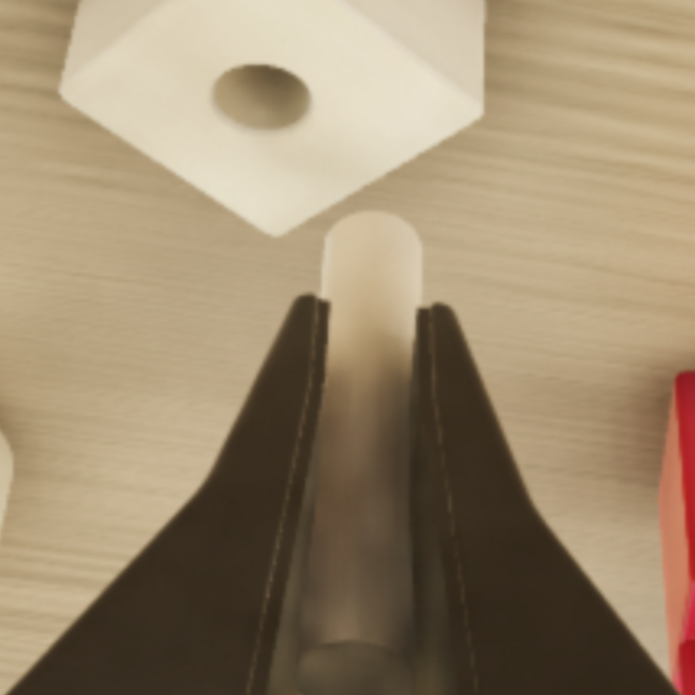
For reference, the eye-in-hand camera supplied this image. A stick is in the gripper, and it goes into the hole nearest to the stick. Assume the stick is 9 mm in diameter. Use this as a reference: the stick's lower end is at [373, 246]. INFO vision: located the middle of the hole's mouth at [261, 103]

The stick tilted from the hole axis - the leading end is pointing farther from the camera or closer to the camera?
Farther
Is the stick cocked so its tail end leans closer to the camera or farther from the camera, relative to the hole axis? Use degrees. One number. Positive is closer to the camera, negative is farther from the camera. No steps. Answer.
+11
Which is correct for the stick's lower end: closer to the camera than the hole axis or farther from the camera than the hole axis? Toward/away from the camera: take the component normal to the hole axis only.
Farther
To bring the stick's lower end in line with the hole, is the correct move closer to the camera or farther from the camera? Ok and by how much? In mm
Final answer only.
Closer, 7 mm
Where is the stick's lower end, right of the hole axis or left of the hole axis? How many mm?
Right, 12 mm
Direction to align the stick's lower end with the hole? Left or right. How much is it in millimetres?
Left, 12 mm
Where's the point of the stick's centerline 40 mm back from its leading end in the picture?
[358, 586]
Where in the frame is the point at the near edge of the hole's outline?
[263, 67]
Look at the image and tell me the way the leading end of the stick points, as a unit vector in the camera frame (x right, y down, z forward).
[0.09, -0.61, 0.79]
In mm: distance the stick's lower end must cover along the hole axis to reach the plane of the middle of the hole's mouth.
10 mm
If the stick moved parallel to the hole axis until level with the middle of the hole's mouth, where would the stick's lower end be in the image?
[378, 166]
